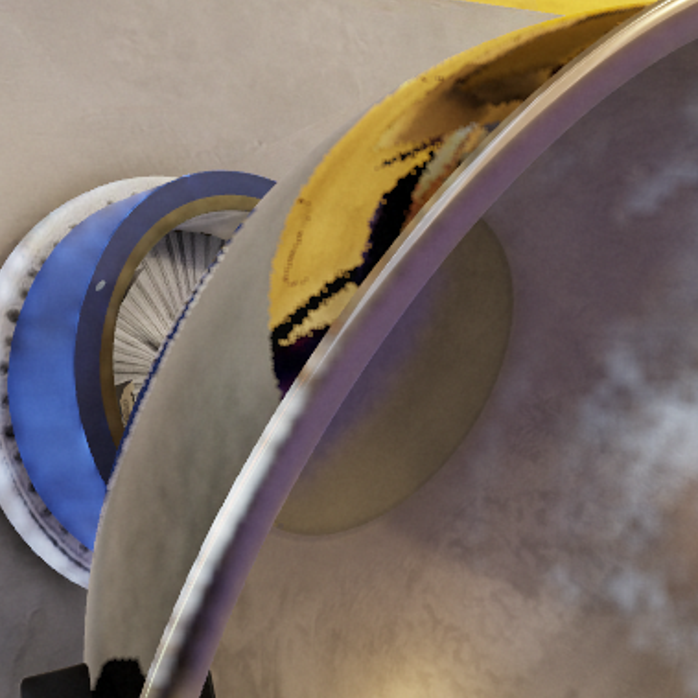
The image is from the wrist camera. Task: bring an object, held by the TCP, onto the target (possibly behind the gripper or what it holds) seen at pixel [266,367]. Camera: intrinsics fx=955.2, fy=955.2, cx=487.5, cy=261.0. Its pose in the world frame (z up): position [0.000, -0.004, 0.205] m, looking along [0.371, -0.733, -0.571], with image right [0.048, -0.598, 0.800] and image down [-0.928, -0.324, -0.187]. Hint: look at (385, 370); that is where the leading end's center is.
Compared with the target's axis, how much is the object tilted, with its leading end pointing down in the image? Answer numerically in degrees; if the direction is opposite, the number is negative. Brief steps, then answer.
Leading end at (385, 370)
50 mm back along its center line: (556, 483)
If it were straight, that would be at (580, 337)
The difference has a component of 139.3 px down in the image
At about 5.37 px/mm, that's 139.3 / 5.37 = 25.9 mm
Its tail end leans asin(25.9 / 50) = 31° that way, so its leading end points up in the image
Answer: -31

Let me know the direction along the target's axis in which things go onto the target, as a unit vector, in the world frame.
[0.00, 0.00, -1.00]

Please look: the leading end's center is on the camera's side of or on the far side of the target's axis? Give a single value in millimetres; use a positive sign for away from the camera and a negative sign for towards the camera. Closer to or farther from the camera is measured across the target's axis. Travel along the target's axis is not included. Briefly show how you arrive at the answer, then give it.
Leading end at (385, 370), target at (266, 367)
Gap along the axis ≈ 29.8 mm
Pushed straight on, it lands at (292, 385)
Its miss has a component of 22.2 px away from the camera
Scale that way ≈ 3.27 px/mm
Offset = 22.2 / 3.27 = 6.8 mm
Answer: 6.8

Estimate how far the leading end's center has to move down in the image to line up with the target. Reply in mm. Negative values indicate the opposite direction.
-5.3

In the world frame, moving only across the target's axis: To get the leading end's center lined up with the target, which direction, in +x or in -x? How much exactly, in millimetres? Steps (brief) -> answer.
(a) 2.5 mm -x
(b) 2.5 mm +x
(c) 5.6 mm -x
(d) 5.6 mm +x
Move down in the image ≈ -5.3 mm, along [-0.93, -0.36, 0.00]
Move away from the camera ≈ -6.8 mm, along [0.36, -0.93, 0.00]
x: -5.3 × -0.93 + -6.8 × 0.36 = 2.5 mm
Answer: b

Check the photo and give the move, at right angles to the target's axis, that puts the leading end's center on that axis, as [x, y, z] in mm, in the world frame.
[2.5, 8.3, 0.0]

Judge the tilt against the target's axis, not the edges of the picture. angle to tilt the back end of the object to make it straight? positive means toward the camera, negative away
-7°

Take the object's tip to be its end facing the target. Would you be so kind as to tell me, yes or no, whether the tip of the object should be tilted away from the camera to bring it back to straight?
No

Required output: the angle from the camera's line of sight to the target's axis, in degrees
41

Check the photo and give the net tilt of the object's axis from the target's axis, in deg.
32
